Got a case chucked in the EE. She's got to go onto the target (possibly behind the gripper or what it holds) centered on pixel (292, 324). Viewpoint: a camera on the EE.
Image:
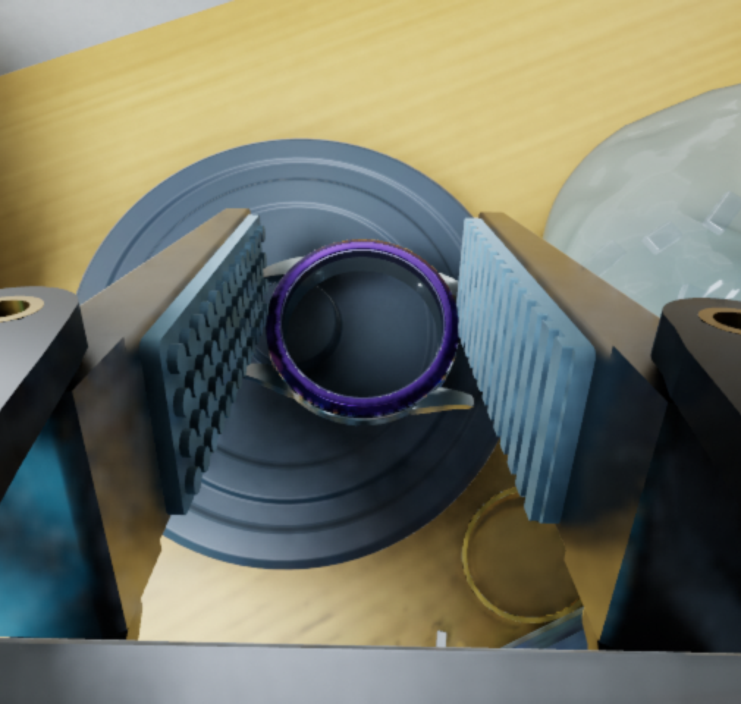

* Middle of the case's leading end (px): (362, 338)
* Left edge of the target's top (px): (63, 358)
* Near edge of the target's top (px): (323, 563)
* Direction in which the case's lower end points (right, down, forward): [0.01, 0.37, 0.93]
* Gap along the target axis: 1.7 cm
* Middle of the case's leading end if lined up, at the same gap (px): (284, 296)
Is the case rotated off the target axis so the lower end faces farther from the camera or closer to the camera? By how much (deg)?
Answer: Closer, 3.9°
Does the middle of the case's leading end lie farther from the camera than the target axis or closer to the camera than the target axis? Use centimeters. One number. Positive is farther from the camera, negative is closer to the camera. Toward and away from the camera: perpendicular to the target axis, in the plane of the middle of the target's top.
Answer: -1.2
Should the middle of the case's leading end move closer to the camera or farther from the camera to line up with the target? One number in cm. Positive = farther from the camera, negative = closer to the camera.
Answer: +1.2
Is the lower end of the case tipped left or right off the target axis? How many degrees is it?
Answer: Left, 0.6°
